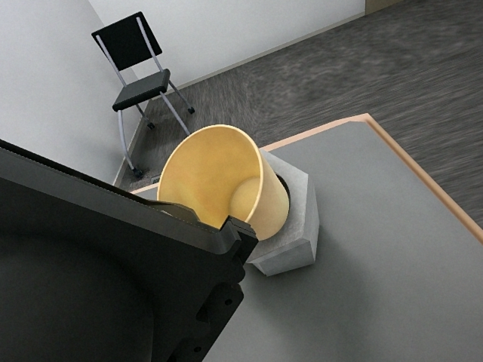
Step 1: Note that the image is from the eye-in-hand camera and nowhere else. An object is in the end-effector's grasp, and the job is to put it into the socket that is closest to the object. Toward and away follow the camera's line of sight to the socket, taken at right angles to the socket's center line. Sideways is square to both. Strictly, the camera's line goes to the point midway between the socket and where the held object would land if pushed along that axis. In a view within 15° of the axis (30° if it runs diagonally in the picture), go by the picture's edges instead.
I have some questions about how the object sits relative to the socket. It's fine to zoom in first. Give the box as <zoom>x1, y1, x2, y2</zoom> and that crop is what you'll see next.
<zoom>170, 130, 350, 310</zoom>
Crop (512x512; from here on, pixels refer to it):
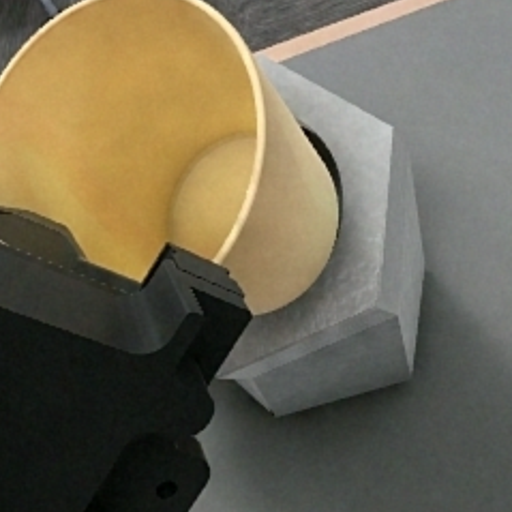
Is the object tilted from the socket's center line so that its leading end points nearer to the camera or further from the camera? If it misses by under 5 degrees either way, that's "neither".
neither
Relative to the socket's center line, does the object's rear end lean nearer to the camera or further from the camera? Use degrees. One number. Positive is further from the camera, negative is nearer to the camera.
1
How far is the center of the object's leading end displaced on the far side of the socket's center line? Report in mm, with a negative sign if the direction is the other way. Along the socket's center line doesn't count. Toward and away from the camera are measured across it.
-5.3
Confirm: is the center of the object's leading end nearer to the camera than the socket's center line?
yes
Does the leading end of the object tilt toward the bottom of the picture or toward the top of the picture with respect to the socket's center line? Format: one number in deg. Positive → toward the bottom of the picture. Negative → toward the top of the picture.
-1
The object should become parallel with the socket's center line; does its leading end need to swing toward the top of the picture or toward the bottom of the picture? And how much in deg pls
down, 1 degree
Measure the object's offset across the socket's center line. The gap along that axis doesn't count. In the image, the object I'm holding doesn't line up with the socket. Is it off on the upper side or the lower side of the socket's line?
lower
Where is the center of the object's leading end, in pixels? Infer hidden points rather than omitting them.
(248, 218)
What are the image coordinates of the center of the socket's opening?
(240, 205)
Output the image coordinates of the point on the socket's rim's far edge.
(163, 166)
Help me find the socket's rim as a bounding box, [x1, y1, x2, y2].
[151, 107, 342, 312]
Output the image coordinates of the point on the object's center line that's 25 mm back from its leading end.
(210, 202)
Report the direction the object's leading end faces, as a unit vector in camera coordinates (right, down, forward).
[0.47, 0.28, 0.84]
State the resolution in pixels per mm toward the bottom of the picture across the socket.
3.2
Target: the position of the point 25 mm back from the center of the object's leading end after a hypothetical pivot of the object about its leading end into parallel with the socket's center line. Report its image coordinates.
(213, 201)
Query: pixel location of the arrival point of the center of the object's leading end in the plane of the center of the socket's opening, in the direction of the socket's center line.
(250, 219)
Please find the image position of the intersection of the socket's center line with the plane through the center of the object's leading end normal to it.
(238, 204)
